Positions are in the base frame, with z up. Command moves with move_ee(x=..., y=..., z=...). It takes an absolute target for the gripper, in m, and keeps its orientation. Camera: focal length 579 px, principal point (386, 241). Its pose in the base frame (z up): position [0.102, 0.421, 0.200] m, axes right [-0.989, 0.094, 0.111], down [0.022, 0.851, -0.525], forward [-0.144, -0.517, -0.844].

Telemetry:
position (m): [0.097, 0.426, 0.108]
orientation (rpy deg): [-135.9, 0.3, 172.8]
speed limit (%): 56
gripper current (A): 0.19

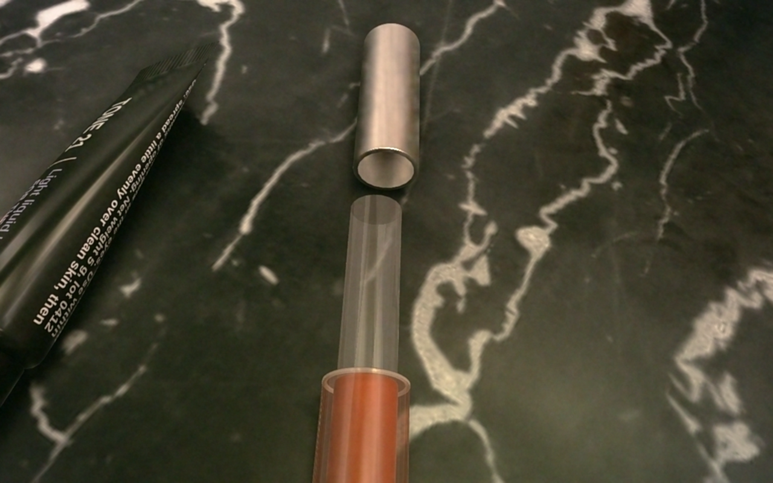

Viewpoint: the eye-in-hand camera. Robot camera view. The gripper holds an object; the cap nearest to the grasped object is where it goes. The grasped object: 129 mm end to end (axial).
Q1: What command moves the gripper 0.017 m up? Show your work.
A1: Now at [0.097, 0.426, 0.108]
Move by [0.000, 0.000, 0.017]
x: 0.097 + 0.000 = 0.097
y: 0.426 + 0.000 = 0.426
z: 0.108 + 0.017 = 0.125
Final answer: move_ee(x=0.097, y=0.426, z=0.125)
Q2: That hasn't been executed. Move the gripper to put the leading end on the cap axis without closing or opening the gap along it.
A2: move_ee(x=0.096, y=0.426, z=0.110)
